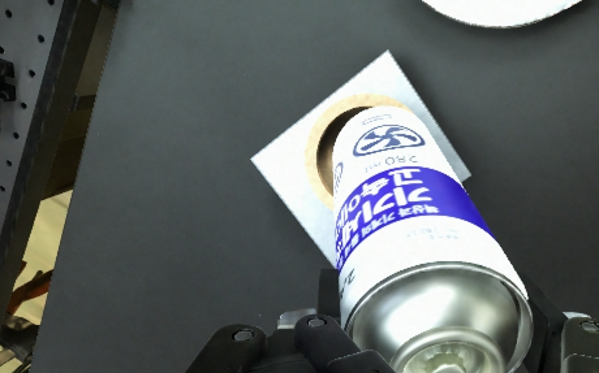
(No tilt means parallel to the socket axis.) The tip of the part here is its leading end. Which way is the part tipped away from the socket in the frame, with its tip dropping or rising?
rising

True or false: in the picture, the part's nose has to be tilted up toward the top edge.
False

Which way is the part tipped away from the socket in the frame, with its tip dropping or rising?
rising

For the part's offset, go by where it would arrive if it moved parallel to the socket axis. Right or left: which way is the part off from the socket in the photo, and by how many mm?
Right, 9 mm

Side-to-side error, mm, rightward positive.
9 mm

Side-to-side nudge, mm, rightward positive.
-9 mm

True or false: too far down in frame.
False

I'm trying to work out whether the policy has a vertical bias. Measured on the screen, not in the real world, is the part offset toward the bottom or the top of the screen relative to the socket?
Top

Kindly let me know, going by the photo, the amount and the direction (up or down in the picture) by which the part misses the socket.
Up, 3 mm

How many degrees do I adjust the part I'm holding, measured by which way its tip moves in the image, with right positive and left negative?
2.3°

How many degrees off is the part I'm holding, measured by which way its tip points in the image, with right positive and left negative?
-2.3°

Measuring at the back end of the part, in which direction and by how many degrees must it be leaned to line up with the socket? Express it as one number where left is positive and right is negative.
+2.3°
